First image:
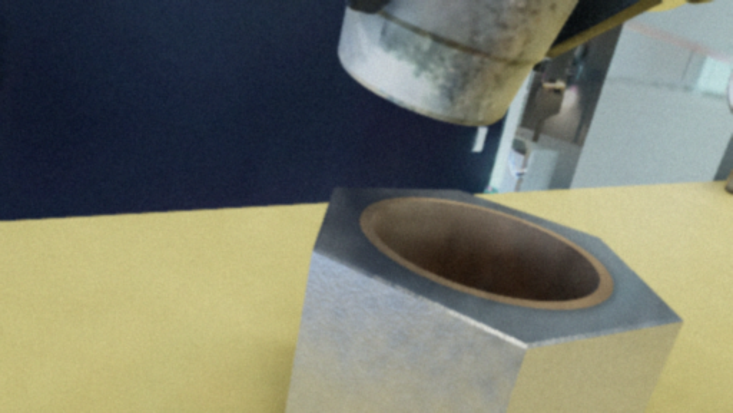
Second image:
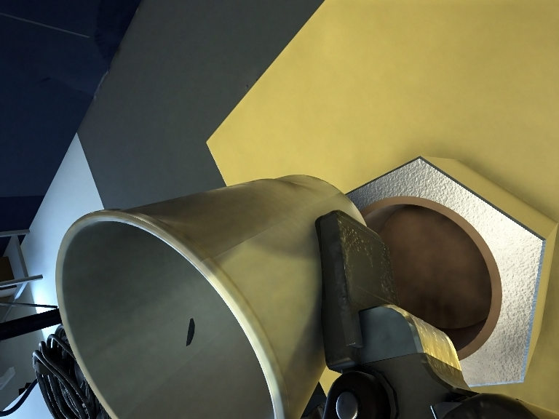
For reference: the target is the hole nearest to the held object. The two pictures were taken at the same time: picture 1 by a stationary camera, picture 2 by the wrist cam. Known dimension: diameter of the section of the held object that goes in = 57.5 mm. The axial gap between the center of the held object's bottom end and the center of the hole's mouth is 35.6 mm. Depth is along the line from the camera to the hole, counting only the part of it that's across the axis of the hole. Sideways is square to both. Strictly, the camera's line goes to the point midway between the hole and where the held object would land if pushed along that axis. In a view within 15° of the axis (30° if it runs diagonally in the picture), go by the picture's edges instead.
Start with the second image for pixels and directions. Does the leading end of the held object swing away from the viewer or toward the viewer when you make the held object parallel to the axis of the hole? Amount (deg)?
toward, 1°
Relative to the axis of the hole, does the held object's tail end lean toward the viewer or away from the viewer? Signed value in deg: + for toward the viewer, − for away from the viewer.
1
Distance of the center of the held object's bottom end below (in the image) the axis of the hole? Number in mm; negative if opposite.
-27
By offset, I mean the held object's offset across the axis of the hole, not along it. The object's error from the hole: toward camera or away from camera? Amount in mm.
Away from camera, 12 mm.
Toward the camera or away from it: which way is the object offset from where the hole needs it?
Away
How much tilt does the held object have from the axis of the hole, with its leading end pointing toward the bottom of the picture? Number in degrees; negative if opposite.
-14
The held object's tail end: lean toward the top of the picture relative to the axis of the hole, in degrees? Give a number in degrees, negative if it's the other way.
-14
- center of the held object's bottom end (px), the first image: (419, 85)
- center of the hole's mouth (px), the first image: (481, 242)
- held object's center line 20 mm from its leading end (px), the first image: (447, 13)
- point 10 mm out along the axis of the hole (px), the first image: (491, 207)
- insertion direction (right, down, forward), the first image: [-0.18, 0.93, 0.32]
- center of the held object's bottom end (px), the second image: (308, 239)
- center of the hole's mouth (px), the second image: (406, 280)
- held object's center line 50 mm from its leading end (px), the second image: (218, 310)
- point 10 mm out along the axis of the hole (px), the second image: (396, 286)
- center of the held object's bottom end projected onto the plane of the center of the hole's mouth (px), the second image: (355, 228)
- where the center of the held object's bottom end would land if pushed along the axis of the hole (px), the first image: (393, 205)
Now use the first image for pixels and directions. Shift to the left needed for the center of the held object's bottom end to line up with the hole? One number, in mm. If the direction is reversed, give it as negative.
-26
